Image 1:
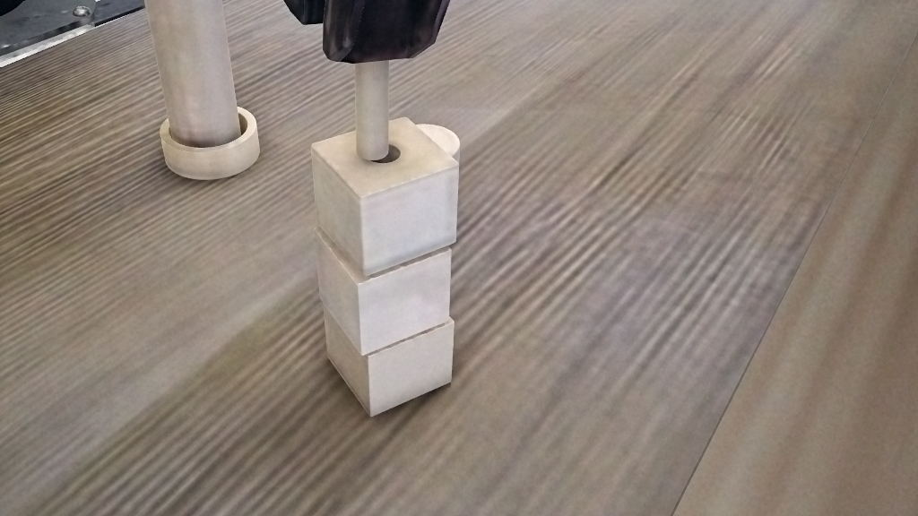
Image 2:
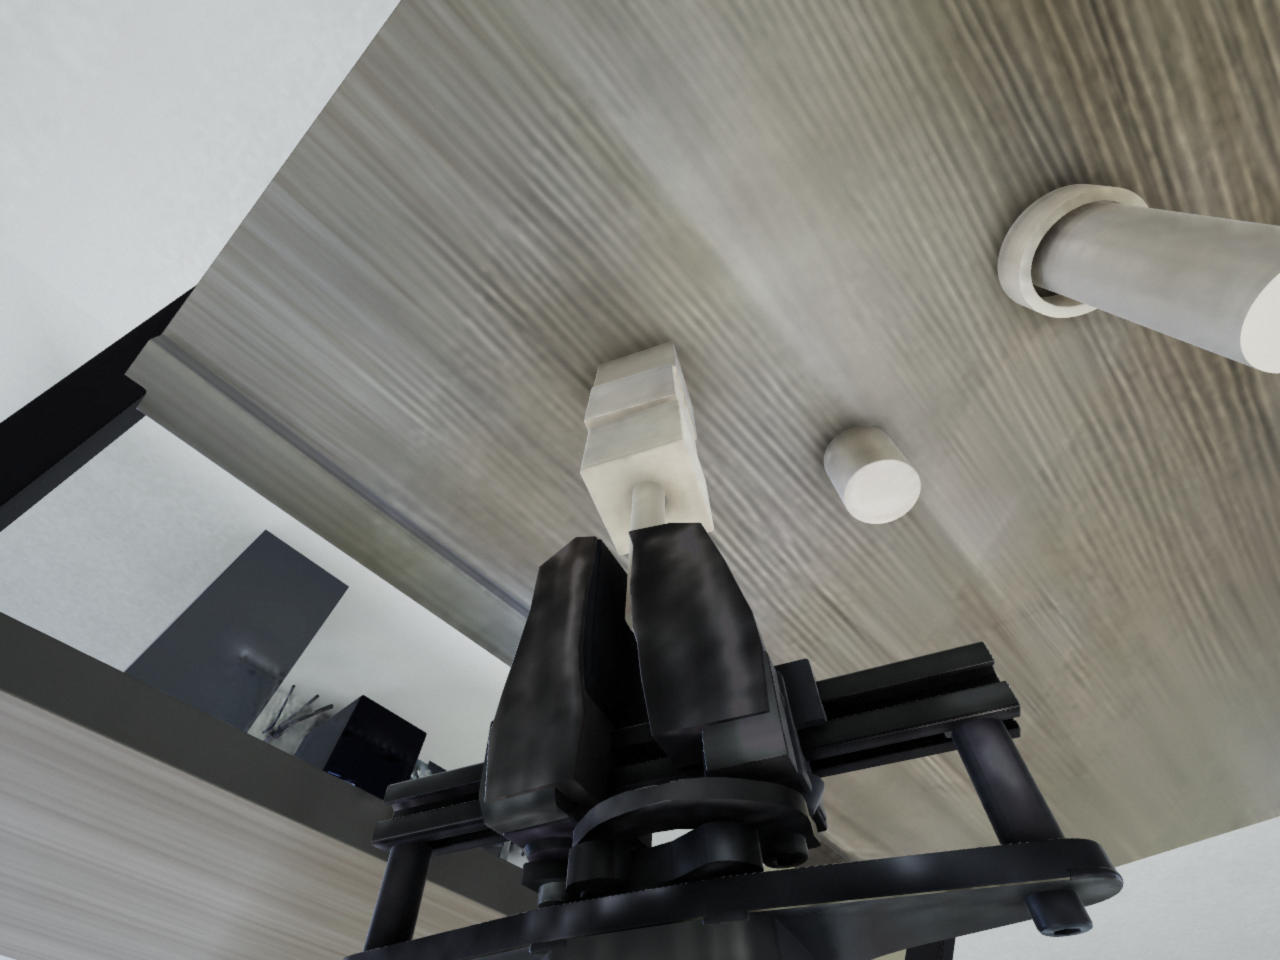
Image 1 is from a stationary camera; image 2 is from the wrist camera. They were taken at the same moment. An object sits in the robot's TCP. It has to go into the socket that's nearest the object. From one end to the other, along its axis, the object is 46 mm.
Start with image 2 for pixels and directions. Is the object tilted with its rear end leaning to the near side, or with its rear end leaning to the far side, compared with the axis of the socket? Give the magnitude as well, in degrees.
Far side, 1 degree

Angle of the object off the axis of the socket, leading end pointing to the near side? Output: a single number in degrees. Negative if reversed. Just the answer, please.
1

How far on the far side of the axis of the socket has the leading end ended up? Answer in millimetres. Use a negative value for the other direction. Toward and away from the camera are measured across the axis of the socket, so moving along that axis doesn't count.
-2.9

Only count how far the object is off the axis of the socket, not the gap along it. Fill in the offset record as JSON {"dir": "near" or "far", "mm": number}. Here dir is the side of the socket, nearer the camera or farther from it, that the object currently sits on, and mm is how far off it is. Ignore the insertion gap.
{"dir": "near", "mm": 2.9}

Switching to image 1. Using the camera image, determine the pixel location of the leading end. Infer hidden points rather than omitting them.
(372, 152)

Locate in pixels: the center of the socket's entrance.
(382, 153)

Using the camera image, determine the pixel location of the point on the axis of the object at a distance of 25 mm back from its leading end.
(371, 67)

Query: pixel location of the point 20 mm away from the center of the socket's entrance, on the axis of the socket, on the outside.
(381, 86)

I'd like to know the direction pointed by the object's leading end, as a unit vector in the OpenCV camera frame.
[-0.06, 0.77, 0.64]

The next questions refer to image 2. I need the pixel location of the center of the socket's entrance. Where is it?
(649, 501)

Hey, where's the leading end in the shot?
(648, 493)

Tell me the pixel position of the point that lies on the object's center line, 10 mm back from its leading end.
(648, 515)

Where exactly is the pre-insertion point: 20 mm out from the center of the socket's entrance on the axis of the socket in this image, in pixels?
(649, 545)

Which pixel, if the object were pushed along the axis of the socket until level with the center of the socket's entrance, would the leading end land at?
(648, 492)

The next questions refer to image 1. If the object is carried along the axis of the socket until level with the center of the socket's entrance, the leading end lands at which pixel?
(372, 154)

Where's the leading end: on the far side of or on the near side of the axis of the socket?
Near side
